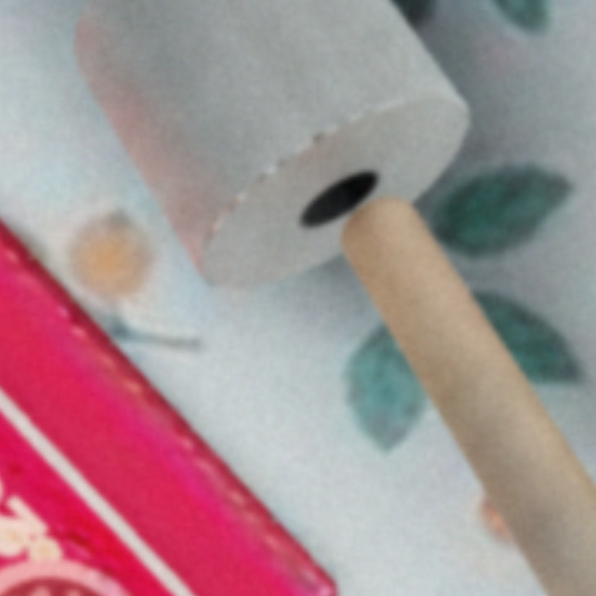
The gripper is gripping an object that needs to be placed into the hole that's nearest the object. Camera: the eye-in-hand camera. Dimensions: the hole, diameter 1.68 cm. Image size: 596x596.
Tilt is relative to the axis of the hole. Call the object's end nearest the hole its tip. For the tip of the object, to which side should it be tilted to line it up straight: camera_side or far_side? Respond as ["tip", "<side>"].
["tip", "camera_side"]
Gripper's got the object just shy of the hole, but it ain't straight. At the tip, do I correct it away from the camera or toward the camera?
Toward
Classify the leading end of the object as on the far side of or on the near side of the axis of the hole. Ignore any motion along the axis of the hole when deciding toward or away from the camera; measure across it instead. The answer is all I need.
Near side
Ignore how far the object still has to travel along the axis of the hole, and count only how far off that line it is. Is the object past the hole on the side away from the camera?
No
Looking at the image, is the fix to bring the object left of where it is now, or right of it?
The fix is to bring it left.
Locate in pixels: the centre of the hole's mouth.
(340, 199)
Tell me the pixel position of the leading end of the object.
(368, 214)
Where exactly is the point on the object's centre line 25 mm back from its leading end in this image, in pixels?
(432, 316)
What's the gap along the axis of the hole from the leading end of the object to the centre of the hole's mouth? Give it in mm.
8 mm
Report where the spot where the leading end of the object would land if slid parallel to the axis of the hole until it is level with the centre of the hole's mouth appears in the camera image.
(346, 181)
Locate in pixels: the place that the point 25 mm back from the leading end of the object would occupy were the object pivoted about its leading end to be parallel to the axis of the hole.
(441, 324)
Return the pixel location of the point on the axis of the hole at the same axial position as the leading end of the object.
(361, 232)
